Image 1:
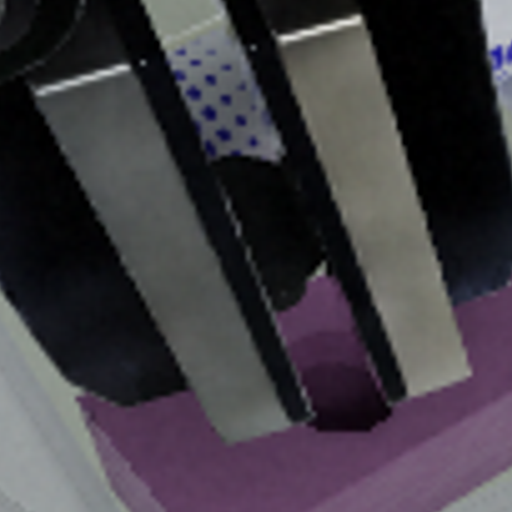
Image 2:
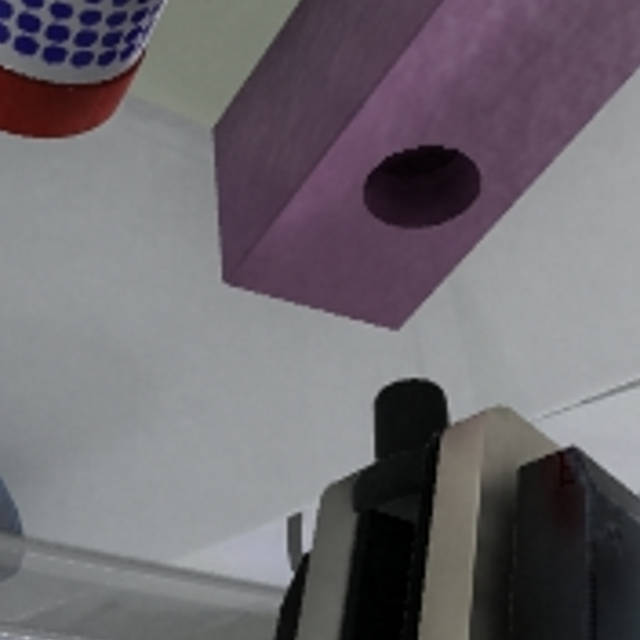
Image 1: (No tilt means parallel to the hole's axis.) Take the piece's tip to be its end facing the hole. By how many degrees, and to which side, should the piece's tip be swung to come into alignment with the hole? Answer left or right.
5 degrees, left
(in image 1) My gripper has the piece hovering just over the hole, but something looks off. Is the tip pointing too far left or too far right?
Too far right.
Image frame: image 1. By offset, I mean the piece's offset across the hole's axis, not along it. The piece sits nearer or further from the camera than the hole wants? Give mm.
Nearer, 1 mm.
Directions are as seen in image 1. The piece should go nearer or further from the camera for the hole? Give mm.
Further, 1 mm.
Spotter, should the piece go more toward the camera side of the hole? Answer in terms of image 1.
No
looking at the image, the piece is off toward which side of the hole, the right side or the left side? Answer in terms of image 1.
the left side
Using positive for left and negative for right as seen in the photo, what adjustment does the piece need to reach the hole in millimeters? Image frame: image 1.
-5 mm
